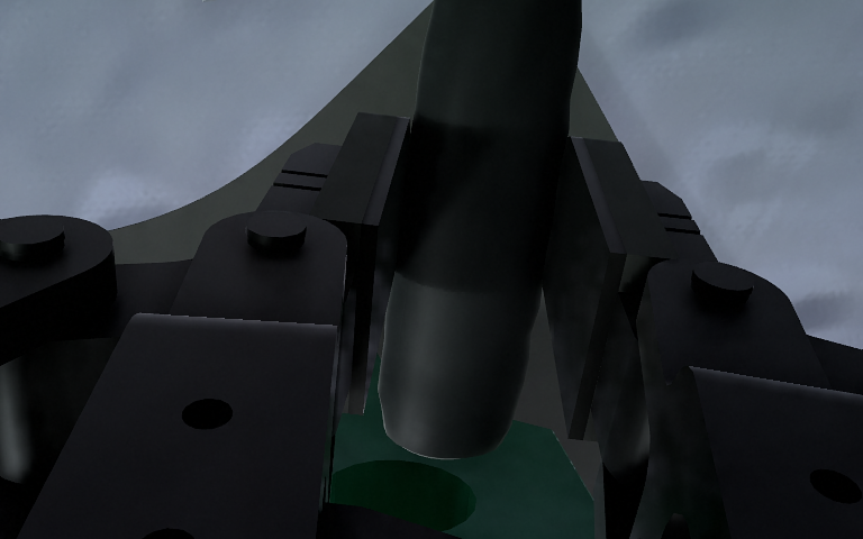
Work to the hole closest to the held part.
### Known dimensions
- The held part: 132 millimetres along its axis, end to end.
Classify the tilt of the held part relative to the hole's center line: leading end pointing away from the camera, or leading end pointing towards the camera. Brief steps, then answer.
Leading end at (439, 445)
50 mm back along its center line: (491, 146)
If it were straight, that would be at (473, 136)
The difference has a component of 6.7 px towards the camera
At about 1.51 px/mm, that's 6.7 / 1.51 = 4.4 mm
Its back end leans asin(4.4 / 50) = 5° that way, so its leading end points away from the camera
=> away
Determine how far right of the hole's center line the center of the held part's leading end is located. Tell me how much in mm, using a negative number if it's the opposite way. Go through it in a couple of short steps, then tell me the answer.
Leading end at (439, 445), hole at (398, 495)
Gap along the axis ≈ 10.7 mm
Pushed straight in, it lands at (433, 502)
Its miss has a component of 35.5 px right
Scale that way ≈ 6.09 px/mm
Offset = 35.5 / 6.09 = 5.8 mm
=> 5.8
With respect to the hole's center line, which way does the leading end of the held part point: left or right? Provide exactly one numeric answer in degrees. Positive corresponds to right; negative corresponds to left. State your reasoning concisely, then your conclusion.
Leading end at (439, 445)
50 mm back along its center line: (491, 146)
If it were straight, that would be at (473, 136)
The difference has a component of 17.8 px right
At about 7.36 px/mm, that's 17.8 / 7.36 = 2.4 mm
Its back end leans asin(2.4 / 50) = 3° that way, so its leading end points left
=> -3
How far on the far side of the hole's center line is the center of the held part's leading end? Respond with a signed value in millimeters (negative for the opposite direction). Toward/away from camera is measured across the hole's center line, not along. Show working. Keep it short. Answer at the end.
Leading end at (439, 445), hole at (398, 495)
Gap along the axis ≈ 10.7 mm
Pushed straight in, it lands at (433, 502)
Its miss has a component of 3.0 px towards the camera
Scale that way ≈ 3.69 px/mm
Offset = 3.0 / 3.69 = 0.8 mm
=> -0.8
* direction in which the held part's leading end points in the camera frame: [-0.13, 0.89, 0.43]
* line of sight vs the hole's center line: 54°
